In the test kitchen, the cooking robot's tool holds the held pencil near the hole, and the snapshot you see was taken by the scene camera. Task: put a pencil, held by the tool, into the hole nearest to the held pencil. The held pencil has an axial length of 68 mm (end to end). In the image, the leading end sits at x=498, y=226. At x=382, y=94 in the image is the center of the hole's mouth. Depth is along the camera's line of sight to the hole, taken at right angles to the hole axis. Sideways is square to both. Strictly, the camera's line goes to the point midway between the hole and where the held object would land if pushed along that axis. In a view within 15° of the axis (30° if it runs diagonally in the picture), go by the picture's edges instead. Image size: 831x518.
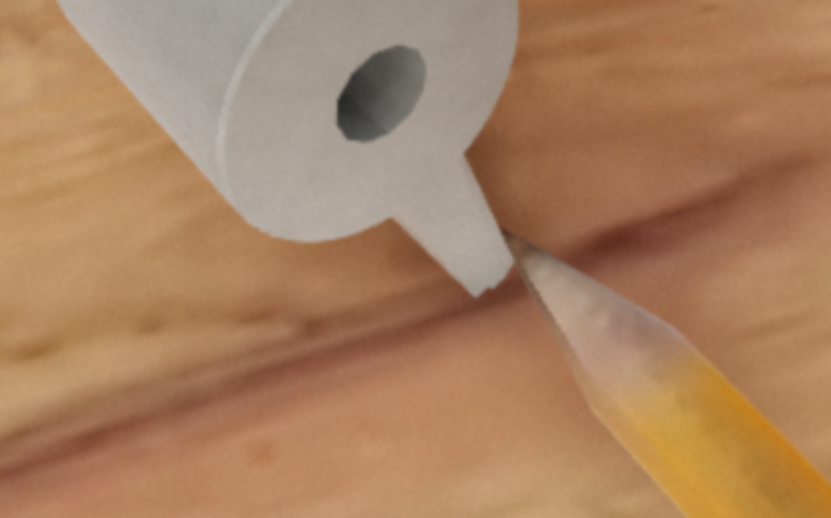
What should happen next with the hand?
Tilt the pencil's back end 5 deg up in the image, pivoting on its leading end. Move the pencil 1.7 mm up in the image and 1.4 mm toward the camera. Then guide it straight in.

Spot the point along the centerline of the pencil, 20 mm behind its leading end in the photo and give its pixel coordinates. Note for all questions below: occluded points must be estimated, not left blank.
x=710, y=450

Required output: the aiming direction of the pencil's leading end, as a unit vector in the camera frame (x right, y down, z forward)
[-0.53, -0.59, 0.61]

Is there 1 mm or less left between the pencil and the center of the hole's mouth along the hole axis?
no

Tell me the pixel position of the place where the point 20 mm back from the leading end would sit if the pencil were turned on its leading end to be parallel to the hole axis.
x=727, y=428

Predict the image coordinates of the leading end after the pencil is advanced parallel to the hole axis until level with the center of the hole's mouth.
x=376, y=118
